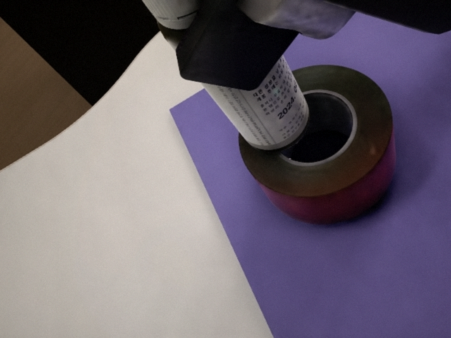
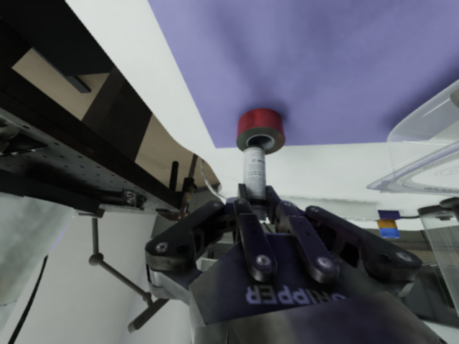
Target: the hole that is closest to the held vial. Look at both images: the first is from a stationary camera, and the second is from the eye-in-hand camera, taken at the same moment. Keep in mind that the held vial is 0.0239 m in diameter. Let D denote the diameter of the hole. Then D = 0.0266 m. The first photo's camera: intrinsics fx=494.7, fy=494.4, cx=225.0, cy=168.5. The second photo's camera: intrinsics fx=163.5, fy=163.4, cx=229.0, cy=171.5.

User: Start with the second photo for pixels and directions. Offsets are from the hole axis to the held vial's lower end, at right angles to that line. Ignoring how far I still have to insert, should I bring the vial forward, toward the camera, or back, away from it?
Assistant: I should bring it forward.
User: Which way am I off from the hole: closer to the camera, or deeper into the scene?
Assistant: Deeper into the scene.
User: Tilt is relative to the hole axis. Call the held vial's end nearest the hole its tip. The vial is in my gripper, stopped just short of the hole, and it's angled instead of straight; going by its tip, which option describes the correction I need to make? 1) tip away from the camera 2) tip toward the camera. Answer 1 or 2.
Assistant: 1
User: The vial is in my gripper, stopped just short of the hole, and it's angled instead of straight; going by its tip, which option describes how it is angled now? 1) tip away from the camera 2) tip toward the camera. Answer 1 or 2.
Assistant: 2
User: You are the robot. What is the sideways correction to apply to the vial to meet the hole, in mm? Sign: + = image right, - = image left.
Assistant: +7 mm
